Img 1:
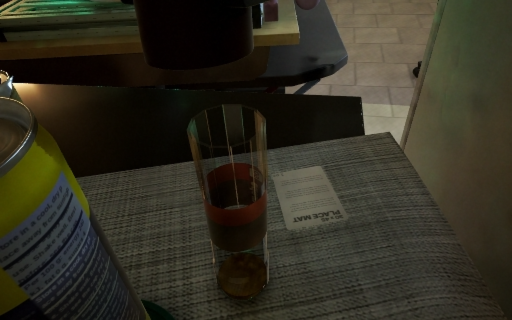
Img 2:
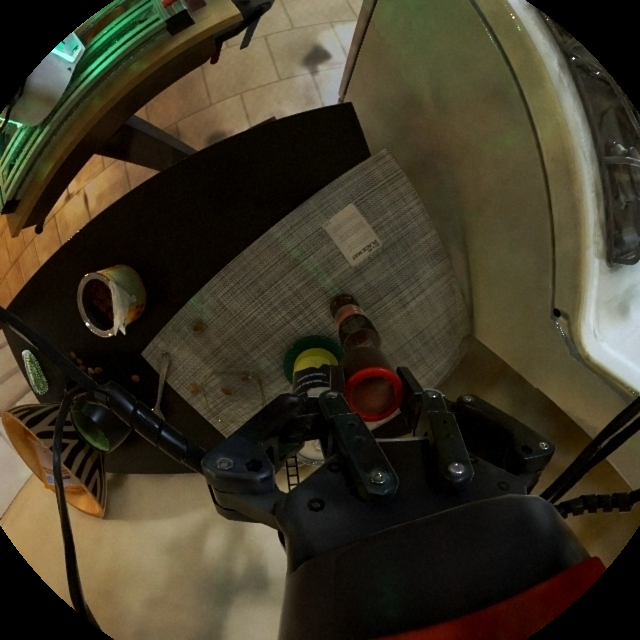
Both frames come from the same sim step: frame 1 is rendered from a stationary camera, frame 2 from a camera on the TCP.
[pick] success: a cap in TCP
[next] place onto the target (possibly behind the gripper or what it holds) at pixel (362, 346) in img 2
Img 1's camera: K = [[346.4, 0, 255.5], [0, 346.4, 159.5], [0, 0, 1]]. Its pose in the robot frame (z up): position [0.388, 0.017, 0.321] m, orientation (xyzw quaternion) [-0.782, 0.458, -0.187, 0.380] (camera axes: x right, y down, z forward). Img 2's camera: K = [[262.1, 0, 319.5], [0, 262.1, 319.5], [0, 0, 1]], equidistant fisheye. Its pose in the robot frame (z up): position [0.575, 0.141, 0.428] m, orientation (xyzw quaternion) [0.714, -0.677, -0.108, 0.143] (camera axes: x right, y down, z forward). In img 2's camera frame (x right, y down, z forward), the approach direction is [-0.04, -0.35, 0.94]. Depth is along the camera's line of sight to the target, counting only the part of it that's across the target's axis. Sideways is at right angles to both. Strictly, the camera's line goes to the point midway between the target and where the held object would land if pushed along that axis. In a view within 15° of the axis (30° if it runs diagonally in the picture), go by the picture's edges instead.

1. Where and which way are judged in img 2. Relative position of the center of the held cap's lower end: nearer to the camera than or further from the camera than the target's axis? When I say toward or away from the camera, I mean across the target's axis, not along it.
further

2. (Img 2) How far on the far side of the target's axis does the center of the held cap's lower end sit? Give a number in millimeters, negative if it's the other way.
+2

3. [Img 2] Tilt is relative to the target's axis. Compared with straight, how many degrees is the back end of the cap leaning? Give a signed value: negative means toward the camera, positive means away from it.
-8°

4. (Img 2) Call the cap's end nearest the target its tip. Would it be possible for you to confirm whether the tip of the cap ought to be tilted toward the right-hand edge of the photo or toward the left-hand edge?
It ought to be tilted toward the left-hand edge.

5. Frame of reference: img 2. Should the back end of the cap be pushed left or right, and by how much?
Right, 2°
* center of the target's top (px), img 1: [226, 124]
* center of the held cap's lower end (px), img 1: [200, 53]
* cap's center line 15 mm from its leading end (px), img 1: [193, 7]
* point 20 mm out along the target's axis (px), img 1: [220, 80]
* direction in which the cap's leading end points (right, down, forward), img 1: [0.07, 0.84, 0.53]
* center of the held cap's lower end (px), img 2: [364, 371]
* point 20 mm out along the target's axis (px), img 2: [367, 358]
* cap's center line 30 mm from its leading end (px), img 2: [370, 392]
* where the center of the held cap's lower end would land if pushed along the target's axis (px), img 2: [357, 351]
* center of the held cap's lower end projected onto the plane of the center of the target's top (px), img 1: [212, 127]

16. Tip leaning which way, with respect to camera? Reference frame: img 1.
Toward the camera.

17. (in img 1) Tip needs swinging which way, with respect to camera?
Away from the camera.
